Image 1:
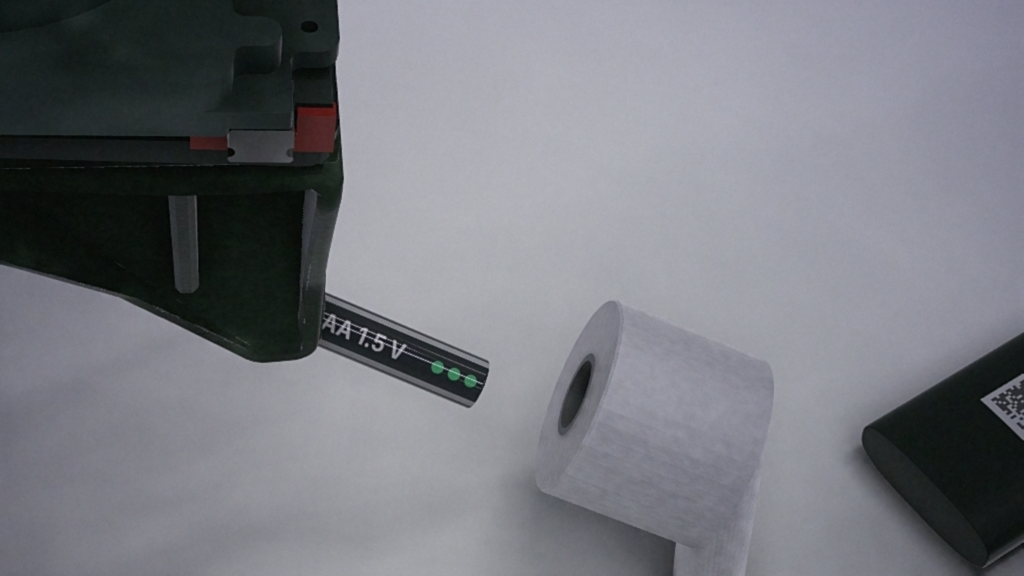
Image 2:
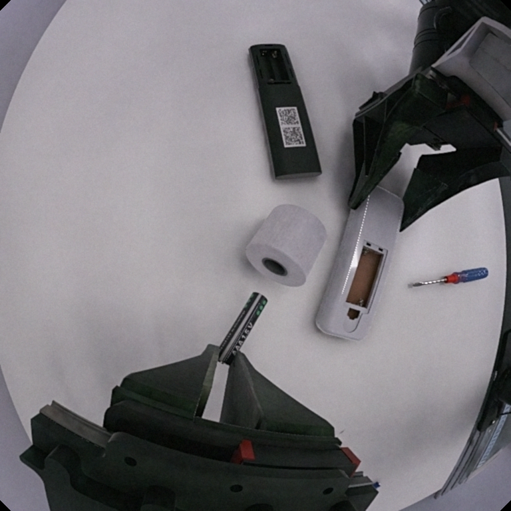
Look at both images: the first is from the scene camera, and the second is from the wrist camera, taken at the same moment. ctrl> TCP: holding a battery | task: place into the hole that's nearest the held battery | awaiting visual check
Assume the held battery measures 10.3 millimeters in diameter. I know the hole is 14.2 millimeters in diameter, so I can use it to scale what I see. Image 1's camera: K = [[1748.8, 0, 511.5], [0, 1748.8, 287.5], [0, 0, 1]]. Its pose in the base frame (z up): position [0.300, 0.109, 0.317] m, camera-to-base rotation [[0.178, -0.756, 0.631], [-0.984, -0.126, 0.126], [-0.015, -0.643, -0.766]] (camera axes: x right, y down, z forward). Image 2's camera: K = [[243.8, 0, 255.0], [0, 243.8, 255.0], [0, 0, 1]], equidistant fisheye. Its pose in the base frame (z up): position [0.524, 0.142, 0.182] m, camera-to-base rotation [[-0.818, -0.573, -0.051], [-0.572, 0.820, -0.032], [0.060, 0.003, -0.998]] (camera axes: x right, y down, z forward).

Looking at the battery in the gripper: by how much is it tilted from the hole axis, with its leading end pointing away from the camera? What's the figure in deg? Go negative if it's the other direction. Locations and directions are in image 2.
3
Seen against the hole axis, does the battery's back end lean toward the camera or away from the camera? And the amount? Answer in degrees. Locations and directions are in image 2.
toward, 3°
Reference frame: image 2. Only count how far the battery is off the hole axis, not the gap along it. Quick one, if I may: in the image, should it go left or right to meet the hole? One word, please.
left
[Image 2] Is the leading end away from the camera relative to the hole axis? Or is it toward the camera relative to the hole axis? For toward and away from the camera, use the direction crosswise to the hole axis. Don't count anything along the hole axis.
away
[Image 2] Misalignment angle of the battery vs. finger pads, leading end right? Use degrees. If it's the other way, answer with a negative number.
15
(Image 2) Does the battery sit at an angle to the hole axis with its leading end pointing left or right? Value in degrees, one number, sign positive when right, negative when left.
-1
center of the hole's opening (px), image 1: [576, 394]
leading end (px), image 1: [480, 385]
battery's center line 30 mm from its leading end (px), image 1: [339, 326]
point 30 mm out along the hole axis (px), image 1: [435, 339]
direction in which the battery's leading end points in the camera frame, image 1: [0.90, 0.39, 0.22]
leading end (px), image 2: [260, 296]
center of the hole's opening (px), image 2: [274, 267]
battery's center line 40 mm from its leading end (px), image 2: [224, 356]
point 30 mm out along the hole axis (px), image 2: [248, 310]
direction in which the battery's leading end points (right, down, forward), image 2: [0.48, -0.74, 0.46]
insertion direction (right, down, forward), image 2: [0.50, -0.76, 0.41]
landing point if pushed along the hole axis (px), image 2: [275, 271]
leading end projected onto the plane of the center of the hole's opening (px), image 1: [564, 417]
